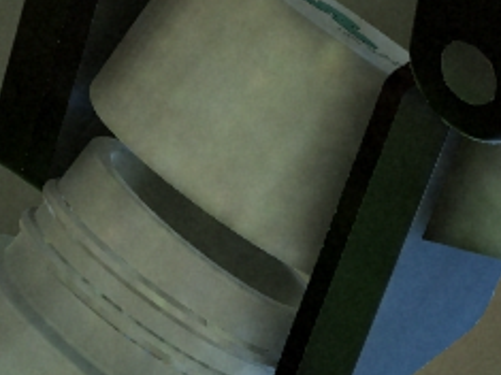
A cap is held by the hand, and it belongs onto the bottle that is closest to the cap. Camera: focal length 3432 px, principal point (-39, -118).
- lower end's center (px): (230, 196)
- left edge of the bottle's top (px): (93, 135)
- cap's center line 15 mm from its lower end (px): (332, 50)
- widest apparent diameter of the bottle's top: 296 px
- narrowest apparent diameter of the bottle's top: 57 px
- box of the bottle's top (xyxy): [93, 133, 328, 322]
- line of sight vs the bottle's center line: 79°
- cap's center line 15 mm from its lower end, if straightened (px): (340, 56)
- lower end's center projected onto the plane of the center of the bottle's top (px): (204, 229)

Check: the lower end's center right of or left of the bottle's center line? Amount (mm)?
left, 0.3 mm

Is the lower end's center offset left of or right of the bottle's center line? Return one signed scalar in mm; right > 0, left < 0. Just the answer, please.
-0.3

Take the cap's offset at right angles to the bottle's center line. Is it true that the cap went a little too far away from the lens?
No

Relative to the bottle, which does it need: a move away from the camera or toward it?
away

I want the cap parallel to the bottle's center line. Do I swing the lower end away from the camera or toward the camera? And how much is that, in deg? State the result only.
away, 1°
